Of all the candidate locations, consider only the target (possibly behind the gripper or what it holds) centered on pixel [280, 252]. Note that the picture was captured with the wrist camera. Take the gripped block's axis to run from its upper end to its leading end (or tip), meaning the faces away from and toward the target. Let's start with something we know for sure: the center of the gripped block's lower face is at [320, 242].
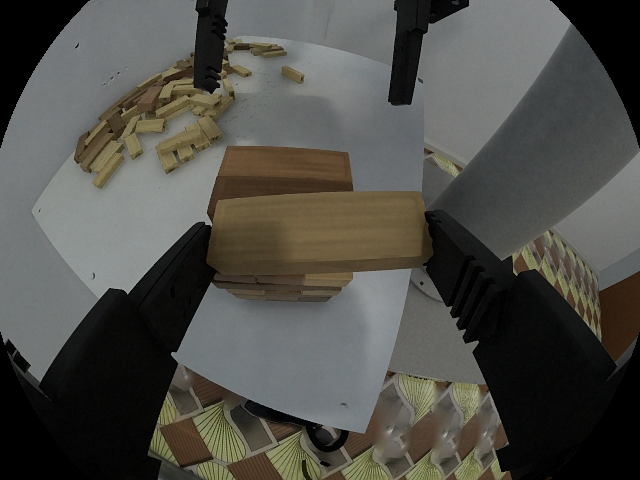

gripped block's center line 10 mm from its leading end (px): [319, 228]
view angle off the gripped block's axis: 24°
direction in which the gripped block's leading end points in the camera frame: [0.04, 0.41, 0.91]
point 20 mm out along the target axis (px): [280, 231]
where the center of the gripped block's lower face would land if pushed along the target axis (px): [311, 268]
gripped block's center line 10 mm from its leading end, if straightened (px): [325, 227]
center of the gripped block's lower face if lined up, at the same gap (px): [280, 220]

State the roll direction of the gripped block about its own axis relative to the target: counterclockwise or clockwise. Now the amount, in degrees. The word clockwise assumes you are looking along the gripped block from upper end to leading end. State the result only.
1° counterclockwise

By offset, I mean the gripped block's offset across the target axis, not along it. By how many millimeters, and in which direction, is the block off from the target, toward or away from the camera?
5.8 mm toward the camera

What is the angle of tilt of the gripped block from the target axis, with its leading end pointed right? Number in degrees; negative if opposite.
+10

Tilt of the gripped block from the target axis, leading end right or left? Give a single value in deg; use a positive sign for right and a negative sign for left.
+10

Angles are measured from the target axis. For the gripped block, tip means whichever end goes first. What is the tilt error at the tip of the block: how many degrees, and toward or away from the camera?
3° away from the camera

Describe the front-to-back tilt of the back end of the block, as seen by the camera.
Leaning toward the camera
